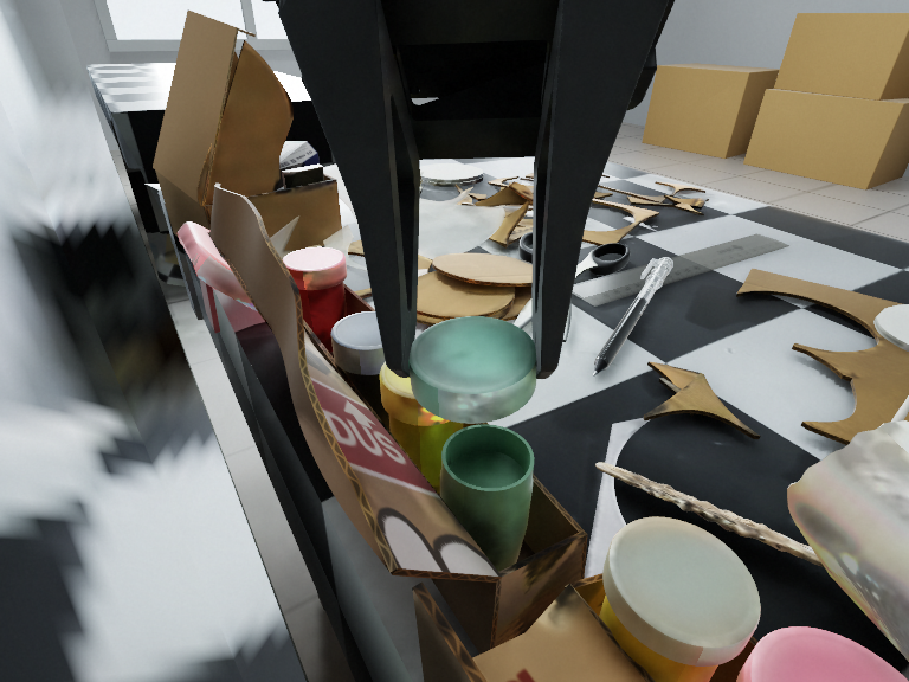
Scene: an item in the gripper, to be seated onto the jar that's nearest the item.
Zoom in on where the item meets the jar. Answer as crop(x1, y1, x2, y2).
crop(340, 270, 600, 530)
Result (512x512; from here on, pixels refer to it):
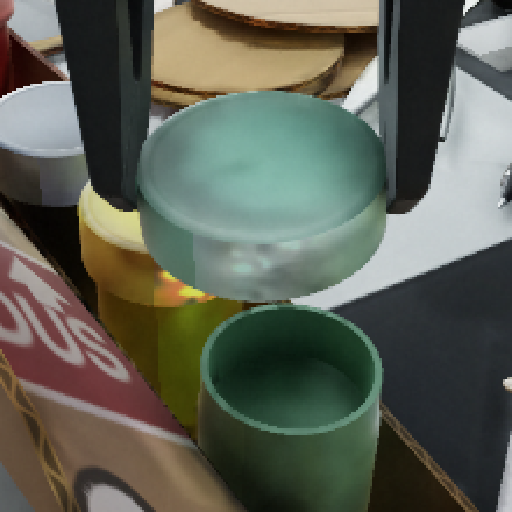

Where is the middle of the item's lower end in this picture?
x=262, y=215

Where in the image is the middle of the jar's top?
x=291, y=364

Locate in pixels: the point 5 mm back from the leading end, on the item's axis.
x=261, y=184

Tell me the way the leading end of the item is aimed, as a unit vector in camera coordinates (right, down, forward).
[0.05, 0.81, 0.59]

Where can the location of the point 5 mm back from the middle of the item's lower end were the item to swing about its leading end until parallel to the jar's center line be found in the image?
x=264, y=182

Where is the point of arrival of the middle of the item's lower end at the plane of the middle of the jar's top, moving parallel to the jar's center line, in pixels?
x=256, y=366

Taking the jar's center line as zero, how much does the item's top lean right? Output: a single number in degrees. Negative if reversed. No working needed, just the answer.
-3

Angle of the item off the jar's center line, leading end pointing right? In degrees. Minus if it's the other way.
3

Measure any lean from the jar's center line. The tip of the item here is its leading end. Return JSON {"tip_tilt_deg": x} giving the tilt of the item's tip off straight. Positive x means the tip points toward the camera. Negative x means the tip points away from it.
{"tip_tilt_deg": -4}

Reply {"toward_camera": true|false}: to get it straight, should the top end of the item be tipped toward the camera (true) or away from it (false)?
{"toward_camera": false}

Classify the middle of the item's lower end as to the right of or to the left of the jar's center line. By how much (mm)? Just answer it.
4.8 mm left

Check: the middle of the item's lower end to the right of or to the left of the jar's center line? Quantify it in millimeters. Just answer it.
4.8 mm left
